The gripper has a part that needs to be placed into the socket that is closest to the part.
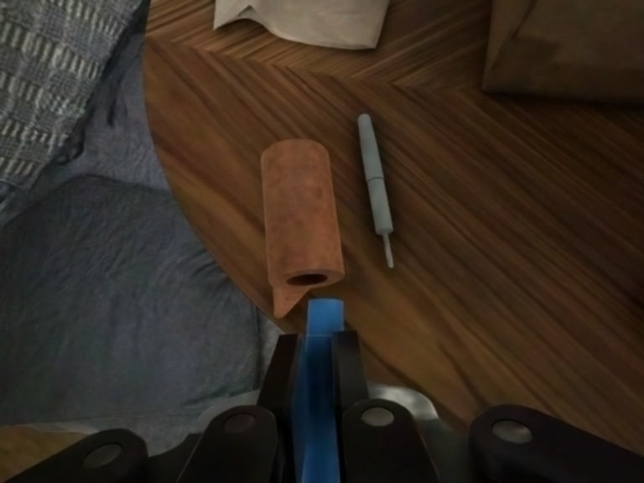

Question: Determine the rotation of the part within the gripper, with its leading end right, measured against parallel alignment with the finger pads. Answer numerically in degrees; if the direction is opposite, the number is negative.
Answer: +5

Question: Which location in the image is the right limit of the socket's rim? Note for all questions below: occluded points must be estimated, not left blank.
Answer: (328, 277)

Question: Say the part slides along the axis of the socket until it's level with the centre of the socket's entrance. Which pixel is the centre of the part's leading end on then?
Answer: (323, 275)

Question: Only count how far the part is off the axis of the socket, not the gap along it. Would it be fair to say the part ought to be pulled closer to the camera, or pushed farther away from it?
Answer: pushed

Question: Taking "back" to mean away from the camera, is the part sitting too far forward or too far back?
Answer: too far forward

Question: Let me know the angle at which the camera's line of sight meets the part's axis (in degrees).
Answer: 83°

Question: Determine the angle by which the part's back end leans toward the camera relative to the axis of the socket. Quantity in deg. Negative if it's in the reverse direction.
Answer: -4

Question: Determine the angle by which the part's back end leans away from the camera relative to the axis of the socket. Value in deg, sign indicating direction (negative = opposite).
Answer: +4

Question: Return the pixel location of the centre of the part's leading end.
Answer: (325, 300)

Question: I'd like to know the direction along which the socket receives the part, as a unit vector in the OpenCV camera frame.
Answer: [-0.11, -0.93, 0.35]

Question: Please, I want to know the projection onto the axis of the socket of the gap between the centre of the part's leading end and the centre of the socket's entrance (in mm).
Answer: 7.8 mm

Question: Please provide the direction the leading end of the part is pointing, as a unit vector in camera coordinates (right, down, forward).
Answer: [0.03, -0.96, 0.28]

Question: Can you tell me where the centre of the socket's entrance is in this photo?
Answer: (307, 280)

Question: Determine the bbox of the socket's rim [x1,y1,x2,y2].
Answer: [285, 274, 328, 285]
